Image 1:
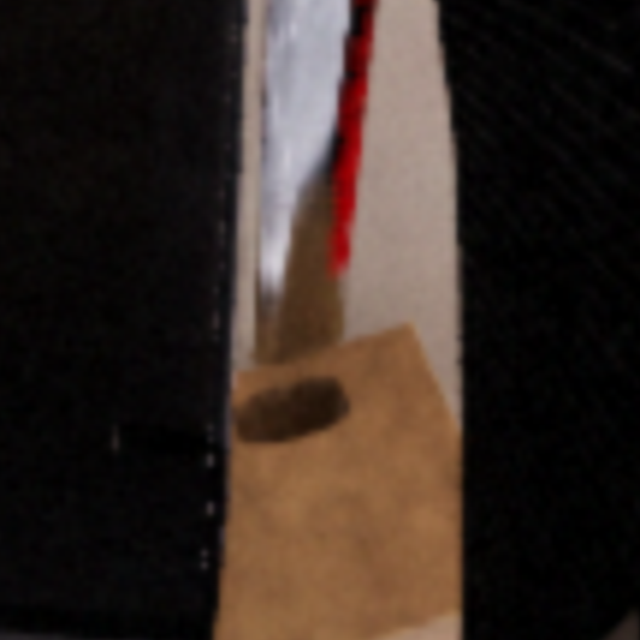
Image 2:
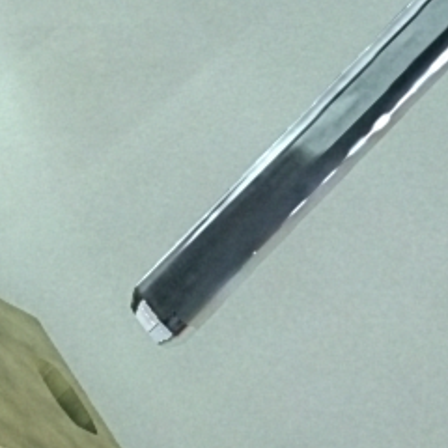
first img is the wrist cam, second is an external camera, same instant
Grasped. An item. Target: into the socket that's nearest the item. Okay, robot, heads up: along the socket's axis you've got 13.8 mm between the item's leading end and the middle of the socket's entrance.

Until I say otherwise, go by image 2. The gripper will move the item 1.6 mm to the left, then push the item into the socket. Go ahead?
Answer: Yes. It's already straight, so go ahead.
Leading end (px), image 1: x=294, y=348
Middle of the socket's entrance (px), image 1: x=290, y=411
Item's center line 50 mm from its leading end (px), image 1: x=315, y=102
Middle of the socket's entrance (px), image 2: x=64, y=393
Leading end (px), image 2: x=147, y=327
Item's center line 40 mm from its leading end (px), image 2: x=378, y=90
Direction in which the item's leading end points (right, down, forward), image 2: [-0.67, 0.70, 0.25]
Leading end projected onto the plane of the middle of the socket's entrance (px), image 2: x=74, y=401
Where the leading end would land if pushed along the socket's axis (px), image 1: x=291, y=397
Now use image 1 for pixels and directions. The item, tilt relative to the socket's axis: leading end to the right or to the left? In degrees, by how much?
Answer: Left, 1°
